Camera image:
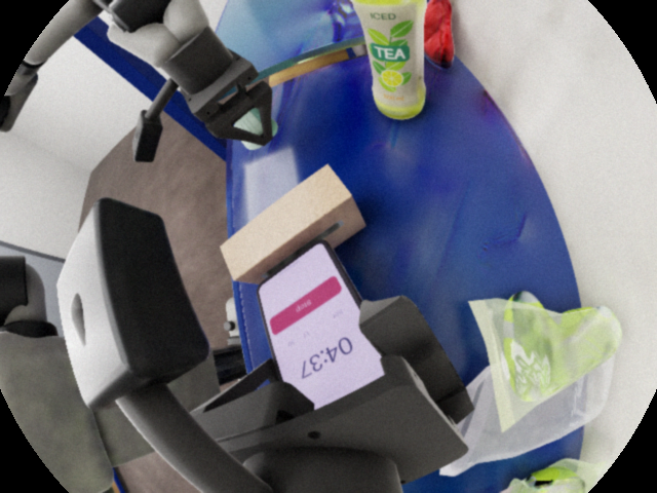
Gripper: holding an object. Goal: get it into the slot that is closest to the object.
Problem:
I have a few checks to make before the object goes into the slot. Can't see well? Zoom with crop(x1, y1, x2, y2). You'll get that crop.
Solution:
crop(170, 180, 400, 410)
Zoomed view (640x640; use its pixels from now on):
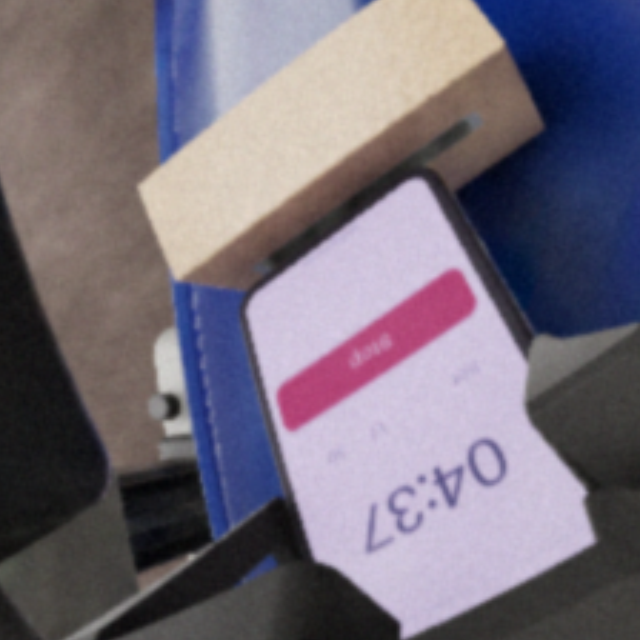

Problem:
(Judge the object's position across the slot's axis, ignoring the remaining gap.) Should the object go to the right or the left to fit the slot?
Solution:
It should go to the right.

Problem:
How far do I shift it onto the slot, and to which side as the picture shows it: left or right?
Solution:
14.8 mm to the right

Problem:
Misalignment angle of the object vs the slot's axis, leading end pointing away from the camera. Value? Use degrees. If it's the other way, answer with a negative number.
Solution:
24.1

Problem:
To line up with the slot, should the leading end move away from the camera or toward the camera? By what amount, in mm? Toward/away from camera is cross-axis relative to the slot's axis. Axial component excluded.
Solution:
Unclear from this view: probably between 4.0 mm toward and 7.0 mm away. A closer look or another angle would help.

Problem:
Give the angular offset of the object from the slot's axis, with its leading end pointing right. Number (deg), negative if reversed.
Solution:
5.2
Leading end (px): [331, 234]
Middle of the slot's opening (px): [364, 197]
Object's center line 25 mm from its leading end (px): [353, 292]
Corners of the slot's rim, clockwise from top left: [257, 264], [465, 117], [474, 129], [276, 268]
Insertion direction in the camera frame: [-0.50, -0.80, 0.33]
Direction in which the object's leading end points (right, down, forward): [-0.36, -0.63, 0.69]
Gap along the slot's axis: 6.9 mm
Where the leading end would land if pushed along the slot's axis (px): [321, 216]
